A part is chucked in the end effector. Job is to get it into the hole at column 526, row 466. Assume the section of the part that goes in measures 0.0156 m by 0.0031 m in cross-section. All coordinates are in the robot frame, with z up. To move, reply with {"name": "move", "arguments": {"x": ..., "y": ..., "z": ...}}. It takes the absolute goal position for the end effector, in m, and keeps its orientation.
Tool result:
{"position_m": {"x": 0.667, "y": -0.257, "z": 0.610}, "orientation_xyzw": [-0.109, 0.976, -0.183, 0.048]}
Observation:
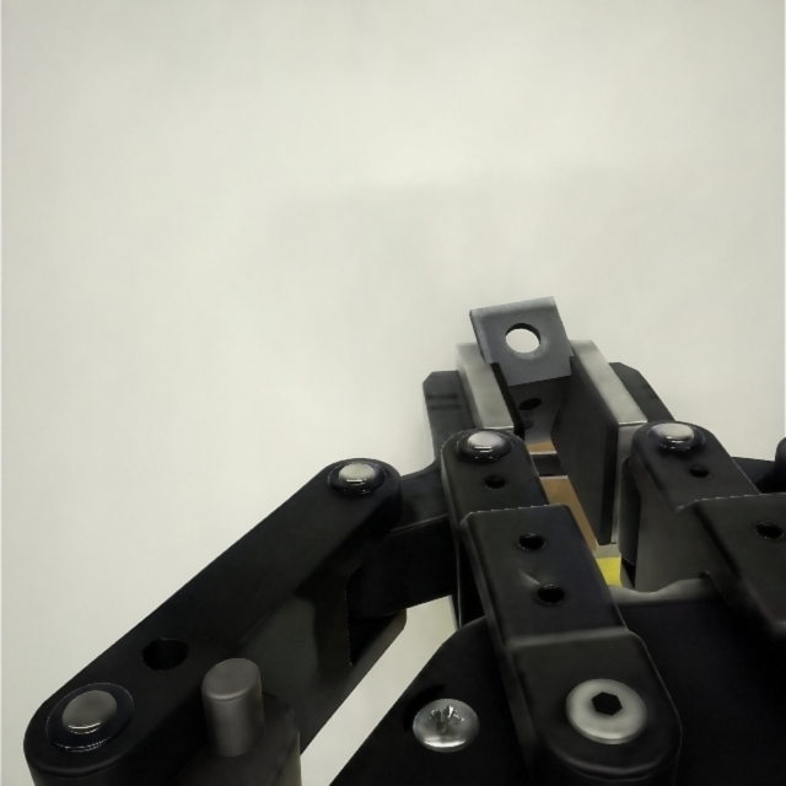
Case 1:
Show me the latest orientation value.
[-0.109, 0.976, -0.183, 0.048]
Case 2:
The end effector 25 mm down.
{"name": "move", "arguments": {"x": 0.667, "y": -0.257, "z": 0.585}}
